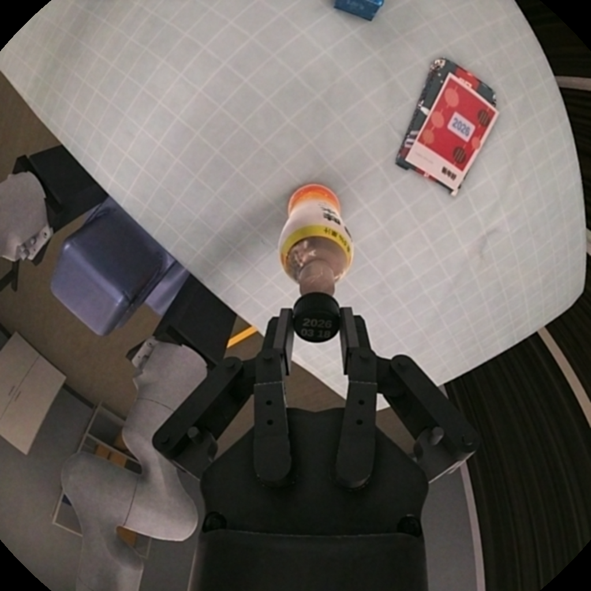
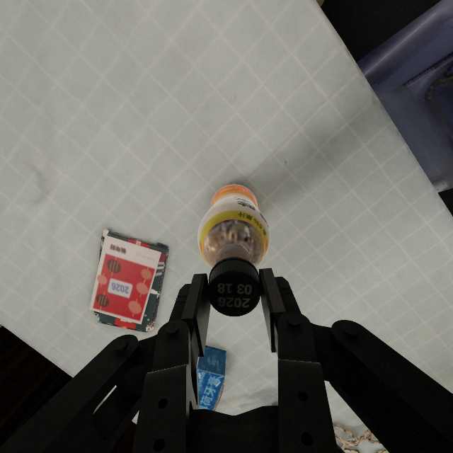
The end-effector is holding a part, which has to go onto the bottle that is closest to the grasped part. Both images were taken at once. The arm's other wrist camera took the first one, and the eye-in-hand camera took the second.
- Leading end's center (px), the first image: [316, 310]
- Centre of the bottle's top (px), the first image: [317, 289]
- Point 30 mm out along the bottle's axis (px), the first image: [317, 318]
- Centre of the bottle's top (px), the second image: [233, 269]
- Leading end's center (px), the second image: [234, 279]
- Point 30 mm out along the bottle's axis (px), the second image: [233, 295]
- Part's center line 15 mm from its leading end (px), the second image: [234, 293]
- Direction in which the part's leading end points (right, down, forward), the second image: [0.03, -0.31, 0.95]
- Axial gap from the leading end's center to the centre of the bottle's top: 18.5 mm
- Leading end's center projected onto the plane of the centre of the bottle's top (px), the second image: [234, 265]
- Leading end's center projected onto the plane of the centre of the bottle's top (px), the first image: [316, 293]

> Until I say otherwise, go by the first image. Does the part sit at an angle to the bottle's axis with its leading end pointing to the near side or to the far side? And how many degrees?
Far side, 1 degree

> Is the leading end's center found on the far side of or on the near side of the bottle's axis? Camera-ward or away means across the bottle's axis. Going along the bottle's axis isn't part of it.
Far side

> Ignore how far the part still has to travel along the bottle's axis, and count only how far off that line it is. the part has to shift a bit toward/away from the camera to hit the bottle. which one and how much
toward, 3.2 mm
